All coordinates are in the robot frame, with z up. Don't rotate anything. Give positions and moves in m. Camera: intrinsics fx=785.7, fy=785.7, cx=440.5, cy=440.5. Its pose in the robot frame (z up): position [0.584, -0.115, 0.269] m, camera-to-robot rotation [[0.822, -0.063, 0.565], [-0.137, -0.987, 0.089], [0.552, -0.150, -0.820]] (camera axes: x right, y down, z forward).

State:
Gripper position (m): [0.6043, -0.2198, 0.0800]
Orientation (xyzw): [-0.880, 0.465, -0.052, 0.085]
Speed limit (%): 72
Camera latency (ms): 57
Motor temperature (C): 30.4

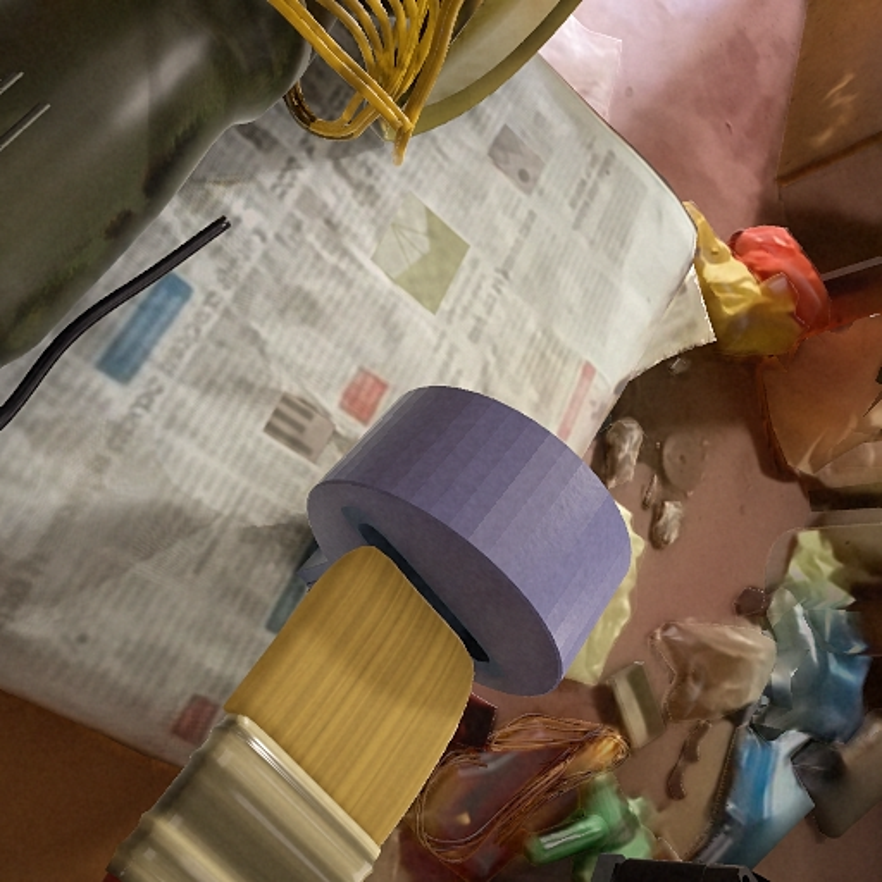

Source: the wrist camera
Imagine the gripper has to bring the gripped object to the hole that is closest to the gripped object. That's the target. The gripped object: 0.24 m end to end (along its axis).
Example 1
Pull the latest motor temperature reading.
30.4 C
